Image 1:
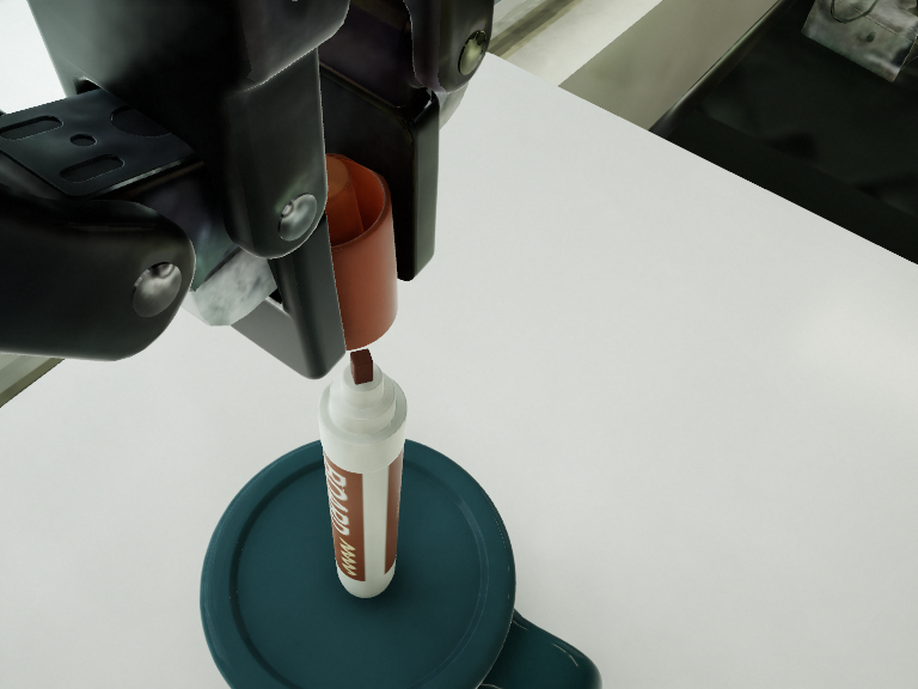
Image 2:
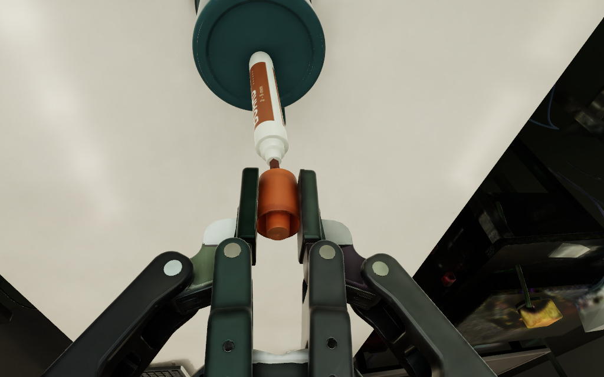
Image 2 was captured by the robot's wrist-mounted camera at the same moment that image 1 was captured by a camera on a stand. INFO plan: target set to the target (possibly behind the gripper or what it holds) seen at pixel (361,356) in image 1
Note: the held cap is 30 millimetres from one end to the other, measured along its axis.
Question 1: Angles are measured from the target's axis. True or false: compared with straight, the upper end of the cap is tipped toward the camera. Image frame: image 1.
True
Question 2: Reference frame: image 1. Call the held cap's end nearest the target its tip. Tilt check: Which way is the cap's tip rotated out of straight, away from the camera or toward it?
The tip is rotated 2° away from the camera.
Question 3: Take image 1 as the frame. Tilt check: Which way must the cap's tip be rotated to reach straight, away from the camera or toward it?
The tip must be rotated 2° toward the camera.
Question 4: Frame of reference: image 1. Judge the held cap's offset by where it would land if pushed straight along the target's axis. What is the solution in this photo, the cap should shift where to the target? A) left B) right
B
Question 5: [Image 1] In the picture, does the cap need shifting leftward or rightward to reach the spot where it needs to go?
It needs shifting rightward.
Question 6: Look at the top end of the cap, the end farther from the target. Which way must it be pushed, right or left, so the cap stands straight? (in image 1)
Right
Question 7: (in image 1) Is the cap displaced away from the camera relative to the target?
Yes
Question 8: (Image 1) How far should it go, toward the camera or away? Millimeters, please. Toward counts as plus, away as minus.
+2.2 mm
